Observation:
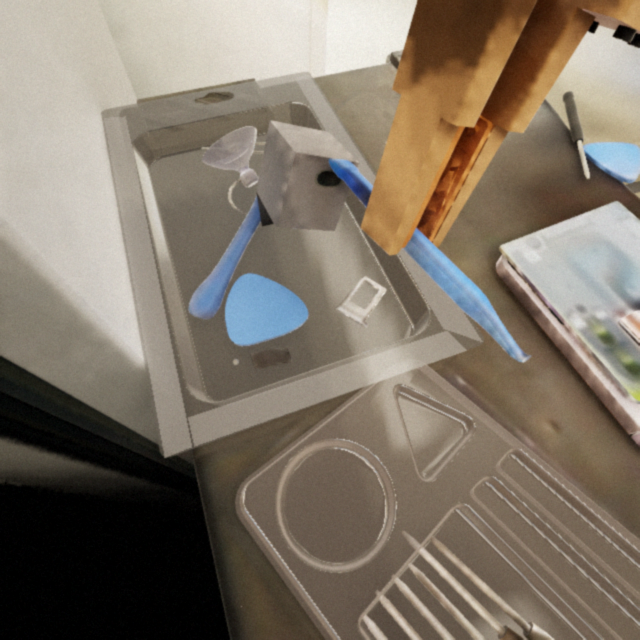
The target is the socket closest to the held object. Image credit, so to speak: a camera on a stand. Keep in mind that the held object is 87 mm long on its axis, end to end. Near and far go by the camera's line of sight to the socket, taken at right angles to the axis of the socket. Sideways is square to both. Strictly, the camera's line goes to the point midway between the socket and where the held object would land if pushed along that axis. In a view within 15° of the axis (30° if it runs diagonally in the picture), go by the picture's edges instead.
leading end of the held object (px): (336, 160)
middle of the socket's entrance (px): (329, 178)
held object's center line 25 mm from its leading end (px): (379, 203)
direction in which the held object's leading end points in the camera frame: [-0.51, -0.73, 0.46]
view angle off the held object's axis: 47 degrees
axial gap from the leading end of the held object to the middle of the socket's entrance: 2.1 mm
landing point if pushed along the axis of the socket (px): (334, 157)
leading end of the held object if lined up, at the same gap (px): (331, 181)
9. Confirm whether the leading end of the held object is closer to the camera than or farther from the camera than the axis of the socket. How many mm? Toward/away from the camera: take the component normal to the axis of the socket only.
4.7 mm closer
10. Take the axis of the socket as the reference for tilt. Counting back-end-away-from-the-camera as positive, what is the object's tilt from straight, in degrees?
13 degrees
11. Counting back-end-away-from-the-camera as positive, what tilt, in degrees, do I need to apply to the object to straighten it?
-13 degrees
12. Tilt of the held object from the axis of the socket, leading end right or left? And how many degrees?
2 degrees left
